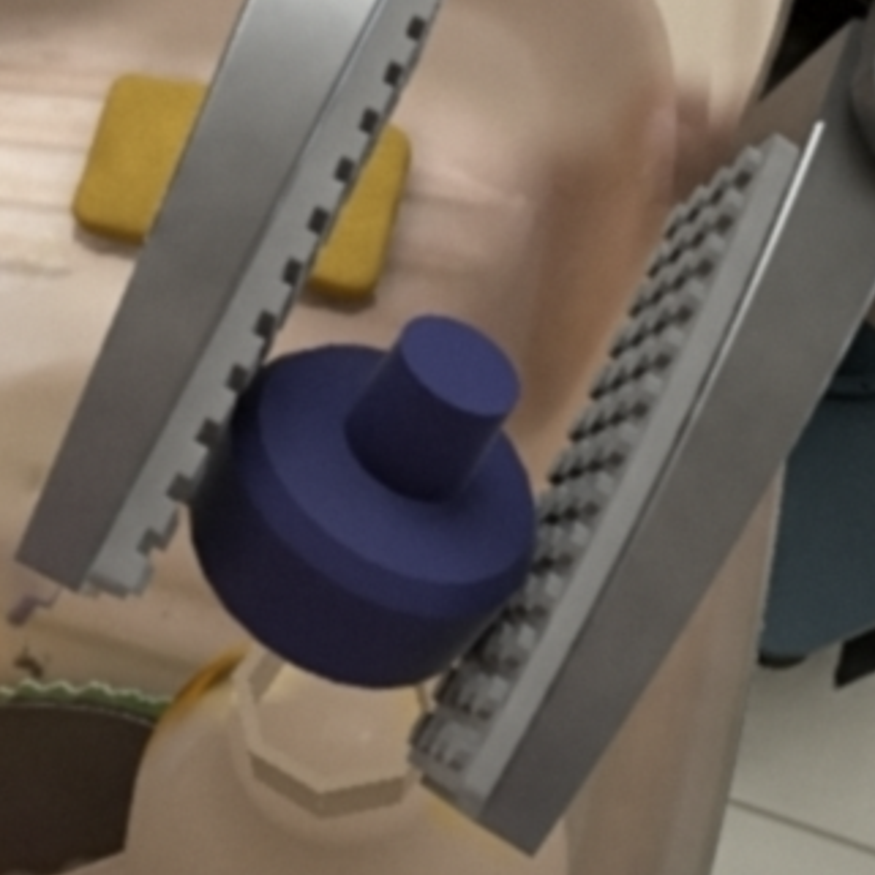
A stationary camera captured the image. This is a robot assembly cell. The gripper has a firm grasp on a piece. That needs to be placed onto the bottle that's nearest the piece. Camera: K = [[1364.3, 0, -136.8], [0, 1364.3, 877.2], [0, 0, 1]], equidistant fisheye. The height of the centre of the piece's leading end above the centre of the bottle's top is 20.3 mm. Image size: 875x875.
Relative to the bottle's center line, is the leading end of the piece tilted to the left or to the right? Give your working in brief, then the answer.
Leading end at (339, 551)
20 mm back along its center line: (448, 382)
If it were straight, that would be at (325, 395)
The difference has a component of 126.2 px to the right
At about 14.79 px/mm, that's 126.2 / 14.79 = 8.5 mm
Its back end leans asin(8.5 / 20) = 25° that way, so its leading end points to the left
So: left
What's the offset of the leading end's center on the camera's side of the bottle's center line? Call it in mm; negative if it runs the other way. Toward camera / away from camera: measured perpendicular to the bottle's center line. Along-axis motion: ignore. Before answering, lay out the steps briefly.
Leading end at (339, 551), bottle at (337, 690)
Gap along the axis ≈ 20.3 mm
Pushed straight on, it lands at (346, 667)
Its miss has a component of 23.2 px further from the camera
Scale that way ≈ 9.94 px/mm
Offset = 23.2 / 9.94 = 2.3 mm
So: -2.3
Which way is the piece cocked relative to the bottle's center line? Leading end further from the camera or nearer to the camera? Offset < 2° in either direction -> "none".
nearer
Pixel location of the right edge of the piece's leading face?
(478, 585)
